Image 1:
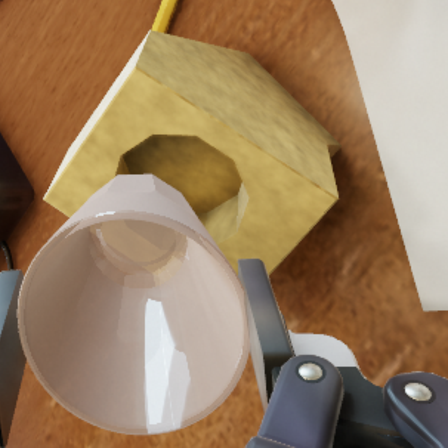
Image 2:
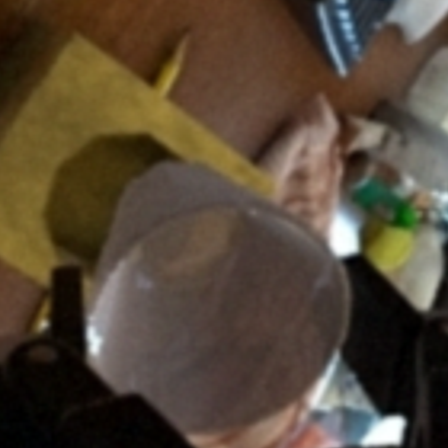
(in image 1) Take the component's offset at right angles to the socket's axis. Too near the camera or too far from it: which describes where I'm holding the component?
Too far from it.
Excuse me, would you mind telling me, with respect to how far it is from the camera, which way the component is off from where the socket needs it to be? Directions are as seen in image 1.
Too far from the camera
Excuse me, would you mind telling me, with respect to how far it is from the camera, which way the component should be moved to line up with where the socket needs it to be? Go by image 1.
Nearer the camera
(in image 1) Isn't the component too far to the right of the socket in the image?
No
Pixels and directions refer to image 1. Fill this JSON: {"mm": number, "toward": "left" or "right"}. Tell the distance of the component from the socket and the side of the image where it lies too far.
{"mm": 11.0, "toward": "left"}
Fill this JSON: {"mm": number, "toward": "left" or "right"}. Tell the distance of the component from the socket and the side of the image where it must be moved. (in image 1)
{"mm": 11.0, "toward": "right"}
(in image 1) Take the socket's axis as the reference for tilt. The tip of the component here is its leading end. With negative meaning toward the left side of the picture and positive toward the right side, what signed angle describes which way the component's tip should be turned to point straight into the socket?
+5.1°
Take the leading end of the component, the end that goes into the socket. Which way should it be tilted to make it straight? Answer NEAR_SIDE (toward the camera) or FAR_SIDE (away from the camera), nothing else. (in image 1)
NEAR_SIDE
